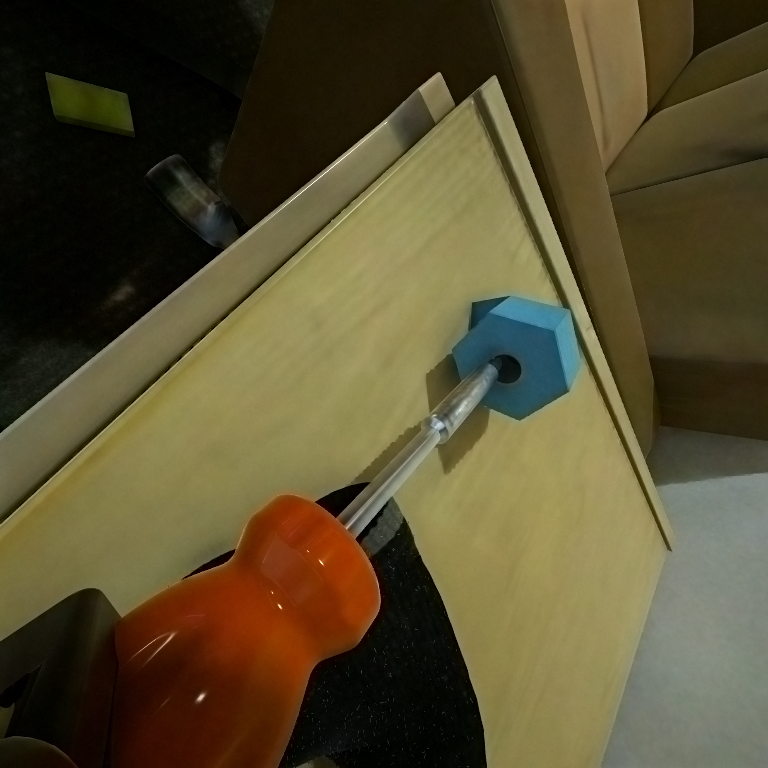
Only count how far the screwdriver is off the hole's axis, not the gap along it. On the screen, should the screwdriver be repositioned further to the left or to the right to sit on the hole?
It should be repositioned further to the right.

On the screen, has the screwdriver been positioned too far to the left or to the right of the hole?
It has been positioned too far to the left.

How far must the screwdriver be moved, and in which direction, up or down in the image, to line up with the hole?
3.9 mm down

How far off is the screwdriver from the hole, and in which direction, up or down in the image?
3.9 mm up

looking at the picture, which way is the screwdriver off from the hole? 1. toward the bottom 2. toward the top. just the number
2
